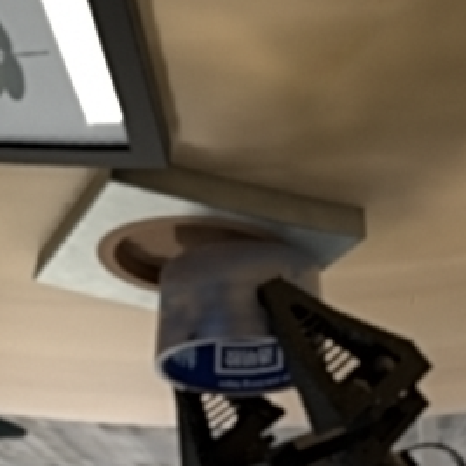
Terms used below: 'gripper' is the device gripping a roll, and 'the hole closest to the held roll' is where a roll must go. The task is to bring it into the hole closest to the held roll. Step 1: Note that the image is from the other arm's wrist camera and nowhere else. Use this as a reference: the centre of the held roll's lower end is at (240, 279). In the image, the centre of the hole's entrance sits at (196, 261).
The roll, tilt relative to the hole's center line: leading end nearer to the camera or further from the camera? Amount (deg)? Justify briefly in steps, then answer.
If it were straight, the roll would be seen about 66° from end-on
It's seen about 62° from end-on
Its back end leans 66 - 62 = 4° nearer to the camera, so its leading end points further from the camera
So: 4° further
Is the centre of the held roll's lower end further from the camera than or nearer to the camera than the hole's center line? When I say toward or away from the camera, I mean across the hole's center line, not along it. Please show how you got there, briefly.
Leading end at (240, 279), hole at (196, 261)
Gap along the axis ≈ 4.5 mm
Pushed straight in, it lands at (240, 272)
Its miss has a component of 9.4 px further from the camera
Scale that way ≈ 0.78 px/mm
Offset = 9.4 / 0.78 = 12.1 mm
So: further
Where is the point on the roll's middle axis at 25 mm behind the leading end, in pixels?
(240, 320)
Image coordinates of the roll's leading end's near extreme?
(244, 240)
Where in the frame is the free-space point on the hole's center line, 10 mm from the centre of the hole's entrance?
(195, 278)
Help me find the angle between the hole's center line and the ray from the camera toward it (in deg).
65
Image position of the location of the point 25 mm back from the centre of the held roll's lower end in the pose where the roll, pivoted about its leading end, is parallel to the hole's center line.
(238, 322)
